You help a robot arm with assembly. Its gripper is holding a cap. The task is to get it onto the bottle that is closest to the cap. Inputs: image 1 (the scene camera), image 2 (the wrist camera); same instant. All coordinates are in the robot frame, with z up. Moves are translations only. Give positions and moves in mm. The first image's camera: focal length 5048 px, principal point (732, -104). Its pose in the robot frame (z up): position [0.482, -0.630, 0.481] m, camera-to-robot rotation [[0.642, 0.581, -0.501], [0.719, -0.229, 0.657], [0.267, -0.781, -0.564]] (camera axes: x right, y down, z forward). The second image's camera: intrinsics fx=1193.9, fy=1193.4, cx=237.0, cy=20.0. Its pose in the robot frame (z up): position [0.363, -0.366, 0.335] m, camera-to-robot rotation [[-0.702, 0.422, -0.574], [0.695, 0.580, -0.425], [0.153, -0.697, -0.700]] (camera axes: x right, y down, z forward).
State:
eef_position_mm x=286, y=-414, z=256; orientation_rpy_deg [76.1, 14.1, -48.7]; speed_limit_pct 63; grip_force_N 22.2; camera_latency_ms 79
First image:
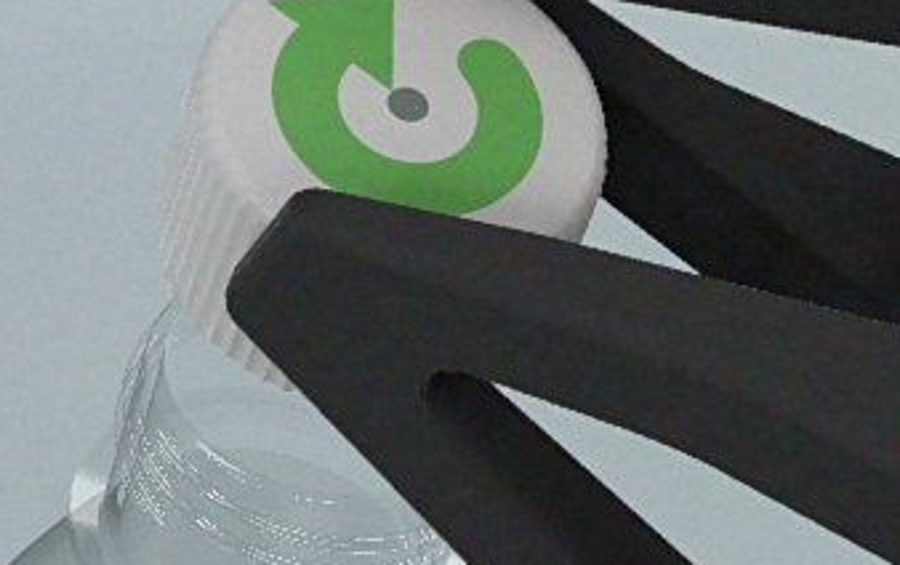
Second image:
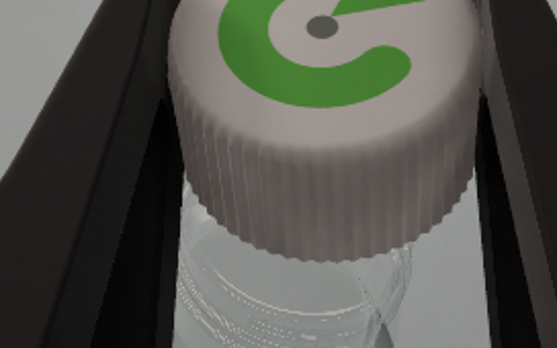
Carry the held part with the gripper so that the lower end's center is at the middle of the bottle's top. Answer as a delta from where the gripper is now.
x=1, y=0, z=-14
